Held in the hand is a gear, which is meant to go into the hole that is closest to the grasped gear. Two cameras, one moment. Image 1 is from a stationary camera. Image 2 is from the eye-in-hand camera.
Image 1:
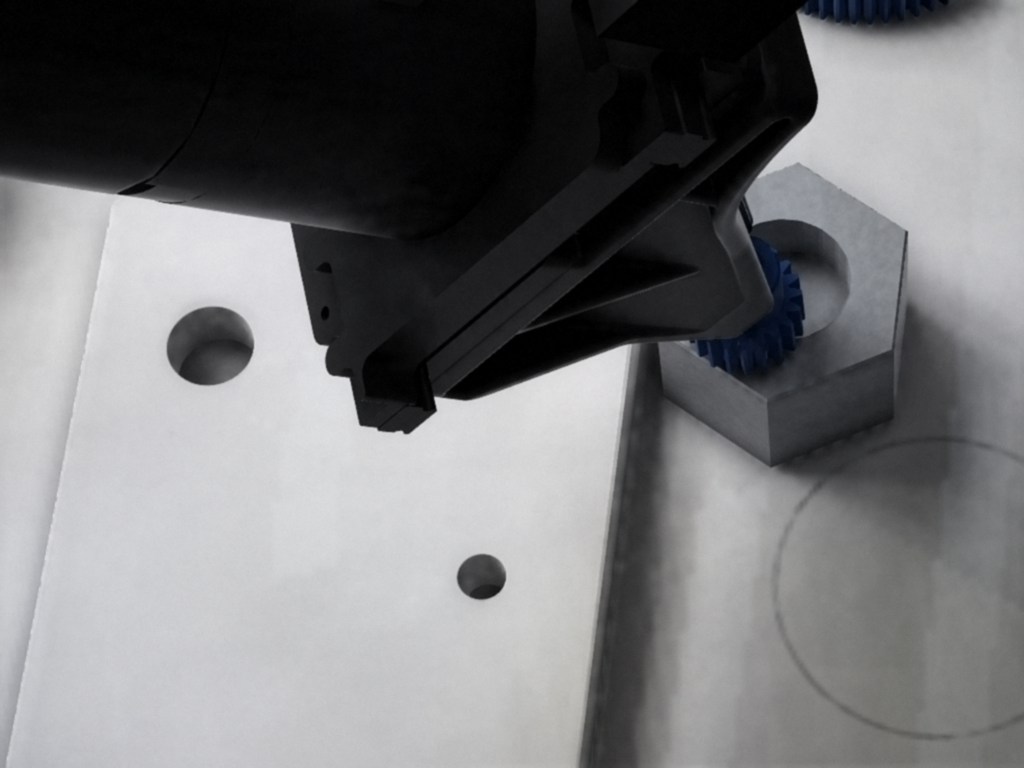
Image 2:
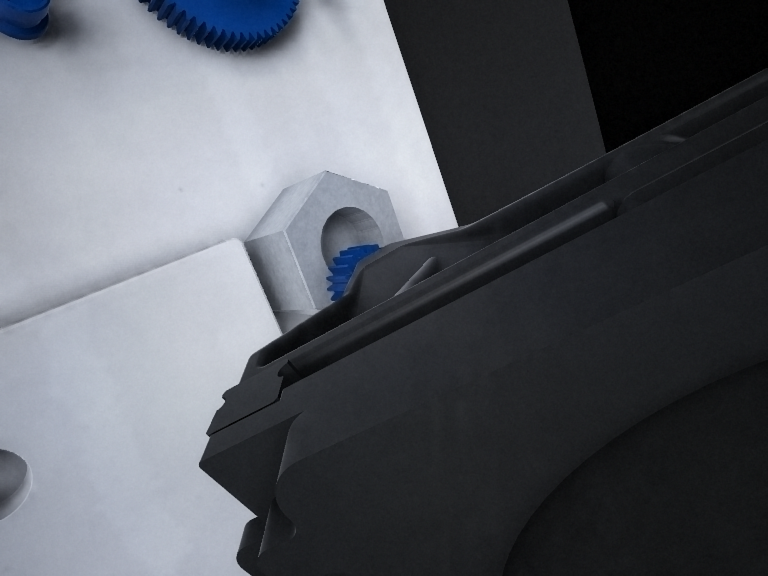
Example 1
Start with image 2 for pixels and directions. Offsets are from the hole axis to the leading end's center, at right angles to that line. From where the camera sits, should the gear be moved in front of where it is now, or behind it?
behind

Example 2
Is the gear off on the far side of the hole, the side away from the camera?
No

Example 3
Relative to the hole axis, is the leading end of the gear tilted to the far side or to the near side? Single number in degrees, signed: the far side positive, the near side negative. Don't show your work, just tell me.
1.4

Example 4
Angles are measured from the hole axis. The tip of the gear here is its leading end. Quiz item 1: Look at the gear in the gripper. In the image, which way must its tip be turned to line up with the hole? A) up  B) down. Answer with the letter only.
B

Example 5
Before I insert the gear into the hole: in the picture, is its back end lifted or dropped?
Dropped
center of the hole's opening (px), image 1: [782, 279]
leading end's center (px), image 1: [745, 321]
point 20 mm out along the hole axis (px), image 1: [780, 228]
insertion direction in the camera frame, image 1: [0.08, 0.44, 0.89]
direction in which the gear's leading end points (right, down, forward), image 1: [0.11, 0.42, 0.90]
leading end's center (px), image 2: [355, 281]
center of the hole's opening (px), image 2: [354, 245]
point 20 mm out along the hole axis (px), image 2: [393, 237]
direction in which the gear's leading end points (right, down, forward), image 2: [-0.62, 0.02, 0.79]
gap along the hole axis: 1.9 mm
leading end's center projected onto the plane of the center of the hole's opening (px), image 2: [352, 281]
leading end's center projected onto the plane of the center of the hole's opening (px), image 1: [745, 326]
